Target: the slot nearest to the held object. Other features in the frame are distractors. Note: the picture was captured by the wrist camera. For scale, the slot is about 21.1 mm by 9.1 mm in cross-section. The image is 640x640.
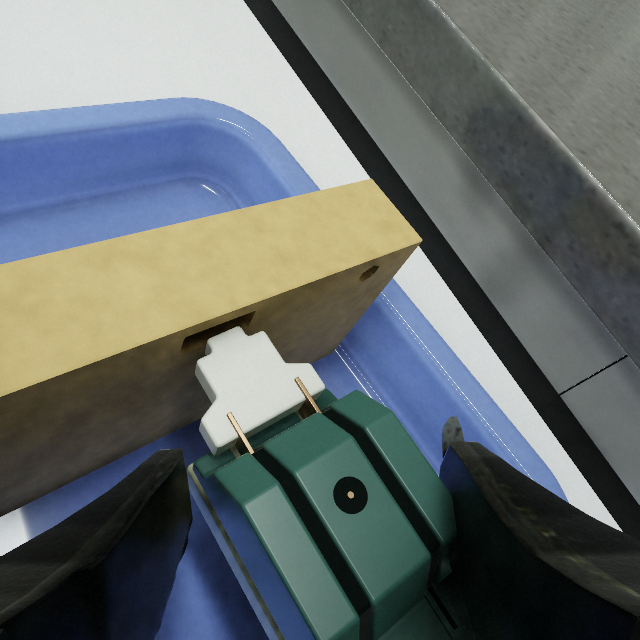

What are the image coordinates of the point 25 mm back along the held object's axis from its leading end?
[270, 418]
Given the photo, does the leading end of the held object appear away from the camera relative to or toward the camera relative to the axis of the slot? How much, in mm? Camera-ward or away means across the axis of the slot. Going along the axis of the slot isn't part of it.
3.3 mm away
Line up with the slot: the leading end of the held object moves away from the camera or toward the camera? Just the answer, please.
Toward
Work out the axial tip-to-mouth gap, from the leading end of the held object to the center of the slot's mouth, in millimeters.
0.6
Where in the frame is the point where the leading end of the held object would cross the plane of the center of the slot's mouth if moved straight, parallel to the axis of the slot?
[220, 336]
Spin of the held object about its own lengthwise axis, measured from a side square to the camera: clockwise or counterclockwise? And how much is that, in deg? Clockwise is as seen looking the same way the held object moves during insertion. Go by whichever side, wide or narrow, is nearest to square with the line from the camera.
20° clockwise
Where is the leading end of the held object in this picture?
[221, 338]
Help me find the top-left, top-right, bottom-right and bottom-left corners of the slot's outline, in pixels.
[184, 337], [256, 310], [247, 328], [178, 355]
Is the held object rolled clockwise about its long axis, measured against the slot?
No
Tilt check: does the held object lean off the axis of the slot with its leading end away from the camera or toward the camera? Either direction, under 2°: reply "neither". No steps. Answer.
neither
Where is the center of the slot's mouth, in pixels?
[218, 332]
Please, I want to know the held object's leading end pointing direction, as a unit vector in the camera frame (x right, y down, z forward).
[-0.55, -0.79, 0.29]
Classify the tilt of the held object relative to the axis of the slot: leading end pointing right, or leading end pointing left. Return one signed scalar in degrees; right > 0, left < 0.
+1
